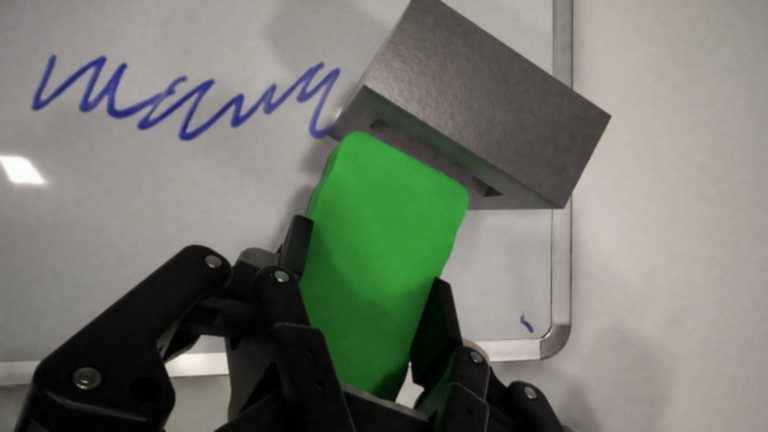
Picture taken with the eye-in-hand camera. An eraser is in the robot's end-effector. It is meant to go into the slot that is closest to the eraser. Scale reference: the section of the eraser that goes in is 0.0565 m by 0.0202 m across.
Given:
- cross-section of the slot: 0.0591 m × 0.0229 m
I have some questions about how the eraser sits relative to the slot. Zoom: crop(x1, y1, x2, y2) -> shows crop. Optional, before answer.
crop(250, 40, 600, 390)
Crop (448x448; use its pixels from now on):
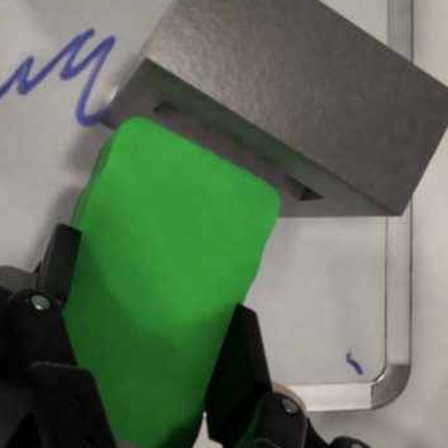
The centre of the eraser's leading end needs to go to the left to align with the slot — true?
No
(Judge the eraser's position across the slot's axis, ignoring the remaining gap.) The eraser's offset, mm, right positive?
-9.8 mm
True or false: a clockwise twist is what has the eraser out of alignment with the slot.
True
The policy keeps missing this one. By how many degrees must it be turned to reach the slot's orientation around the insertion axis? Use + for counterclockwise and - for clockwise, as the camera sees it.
3.2°
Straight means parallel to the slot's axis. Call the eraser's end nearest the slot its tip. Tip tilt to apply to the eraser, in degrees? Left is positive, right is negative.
-6.9°
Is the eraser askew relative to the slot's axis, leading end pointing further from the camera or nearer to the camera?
Further
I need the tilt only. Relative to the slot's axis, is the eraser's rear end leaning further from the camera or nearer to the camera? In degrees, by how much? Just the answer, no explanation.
Nearer, 10.5°
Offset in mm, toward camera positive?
4.2 mm
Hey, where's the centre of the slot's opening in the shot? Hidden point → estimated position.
[237, 153]
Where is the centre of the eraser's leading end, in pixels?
[199, 157]
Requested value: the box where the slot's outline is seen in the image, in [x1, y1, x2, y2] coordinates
[151, 99, 327, 201]
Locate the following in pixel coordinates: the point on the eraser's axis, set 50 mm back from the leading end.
[139, 305]
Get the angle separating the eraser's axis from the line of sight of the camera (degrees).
68.2°
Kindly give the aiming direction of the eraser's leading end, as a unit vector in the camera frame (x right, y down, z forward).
[0.36, -0.89, 0.27]
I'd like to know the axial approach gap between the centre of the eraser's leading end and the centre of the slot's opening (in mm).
7.6 mm
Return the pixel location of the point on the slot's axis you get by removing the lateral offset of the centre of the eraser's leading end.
[225, 174]
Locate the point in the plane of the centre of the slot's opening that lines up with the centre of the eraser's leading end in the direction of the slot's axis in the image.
[211, 136]
